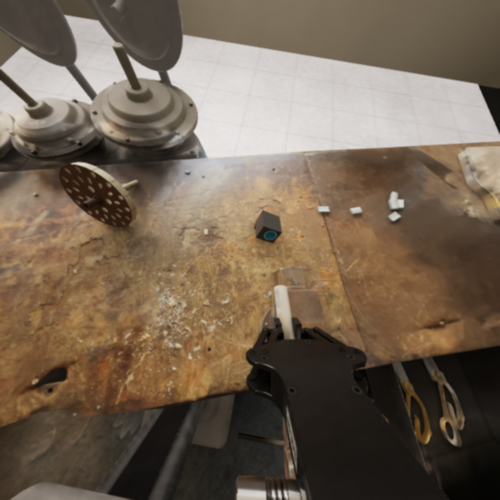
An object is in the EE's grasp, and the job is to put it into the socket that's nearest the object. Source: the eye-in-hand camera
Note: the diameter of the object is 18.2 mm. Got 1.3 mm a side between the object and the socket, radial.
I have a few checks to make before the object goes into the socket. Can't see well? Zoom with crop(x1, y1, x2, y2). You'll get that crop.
crop(190, 200, 380, 390)
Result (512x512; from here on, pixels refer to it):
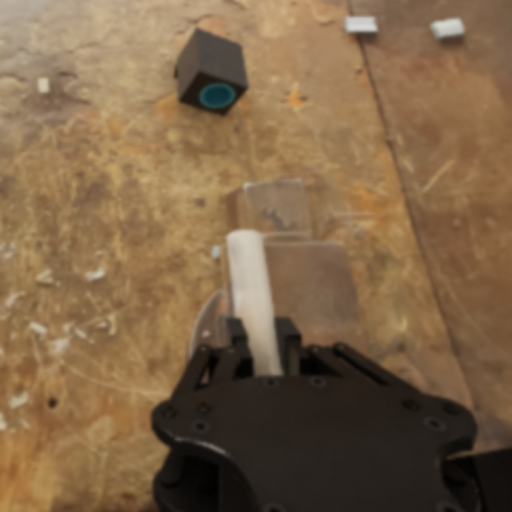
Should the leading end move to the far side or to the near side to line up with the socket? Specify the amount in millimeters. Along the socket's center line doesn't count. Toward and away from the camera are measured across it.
Unclear from this view: somewhere between 11 mm to the far side and 21 mm to the far side. A closer look or another angle would help.
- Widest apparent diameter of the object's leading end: 35 px
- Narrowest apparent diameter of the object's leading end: 11 px
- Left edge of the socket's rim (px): (203, 97)
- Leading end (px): (243, 235)
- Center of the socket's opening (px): (217, 96)
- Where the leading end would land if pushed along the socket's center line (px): (225, 82)
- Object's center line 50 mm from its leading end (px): (257, 342)
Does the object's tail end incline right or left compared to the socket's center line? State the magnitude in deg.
Right, 1 deg
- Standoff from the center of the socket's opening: 116 mm
